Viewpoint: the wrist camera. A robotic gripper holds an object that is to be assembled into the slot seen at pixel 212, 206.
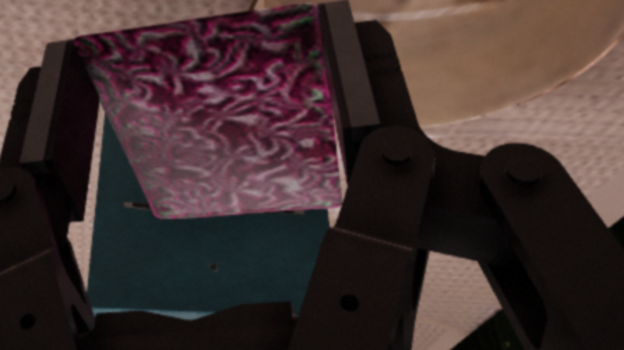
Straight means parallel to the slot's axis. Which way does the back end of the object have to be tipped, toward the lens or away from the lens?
Toward the lens
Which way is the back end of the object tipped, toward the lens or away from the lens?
Away from the lens
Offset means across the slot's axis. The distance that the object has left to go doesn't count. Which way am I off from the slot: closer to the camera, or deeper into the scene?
Closer to the camera.
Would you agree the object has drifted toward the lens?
Yes
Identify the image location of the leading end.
(246,213)
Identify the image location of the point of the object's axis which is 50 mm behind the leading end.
(218,117)
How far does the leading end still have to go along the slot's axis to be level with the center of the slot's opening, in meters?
0.0390 m
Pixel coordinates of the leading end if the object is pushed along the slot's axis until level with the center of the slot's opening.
(241,262)
